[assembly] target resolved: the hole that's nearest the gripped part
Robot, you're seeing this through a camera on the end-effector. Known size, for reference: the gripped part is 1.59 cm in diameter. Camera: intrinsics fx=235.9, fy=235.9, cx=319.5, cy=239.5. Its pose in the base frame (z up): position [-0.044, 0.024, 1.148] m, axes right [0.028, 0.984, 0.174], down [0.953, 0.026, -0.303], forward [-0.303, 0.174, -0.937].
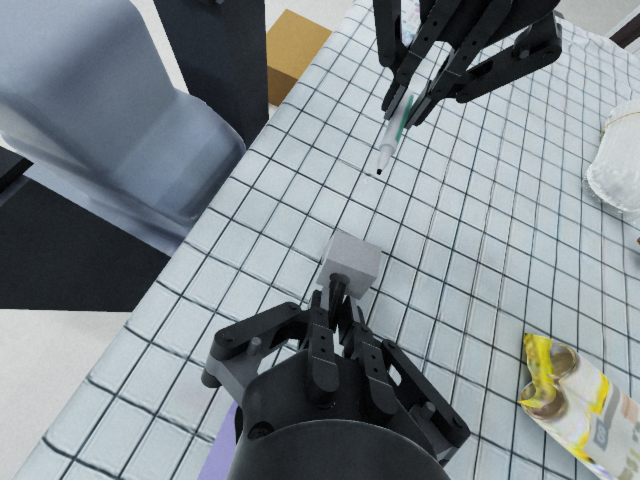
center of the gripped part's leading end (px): (337, 284)
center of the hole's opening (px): (339, 279)
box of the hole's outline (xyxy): [329, 272, 350, 285]
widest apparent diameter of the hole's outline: 21 px
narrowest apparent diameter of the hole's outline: 12 px
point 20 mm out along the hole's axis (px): (334, 298)
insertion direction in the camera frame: [0.27, -0.69, 0.68]
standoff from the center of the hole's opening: 1.9 mm
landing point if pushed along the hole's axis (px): (338, 283)
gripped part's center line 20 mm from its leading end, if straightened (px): (332, 304)

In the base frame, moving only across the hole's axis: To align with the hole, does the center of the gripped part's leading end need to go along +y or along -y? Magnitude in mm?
0.1 mm -y

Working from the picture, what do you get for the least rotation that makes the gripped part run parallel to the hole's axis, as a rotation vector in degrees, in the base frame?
[-2, -6, -2]

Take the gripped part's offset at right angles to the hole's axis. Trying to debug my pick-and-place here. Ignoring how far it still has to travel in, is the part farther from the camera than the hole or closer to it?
Farther

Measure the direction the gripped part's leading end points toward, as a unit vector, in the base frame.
[-0.89, 0.35, -0.28]

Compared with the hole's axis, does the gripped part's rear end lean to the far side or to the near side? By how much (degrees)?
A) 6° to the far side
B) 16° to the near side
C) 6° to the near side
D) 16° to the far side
A

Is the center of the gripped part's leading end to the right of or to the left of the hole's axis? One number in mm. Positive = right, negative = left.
-0.2
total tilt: 6°
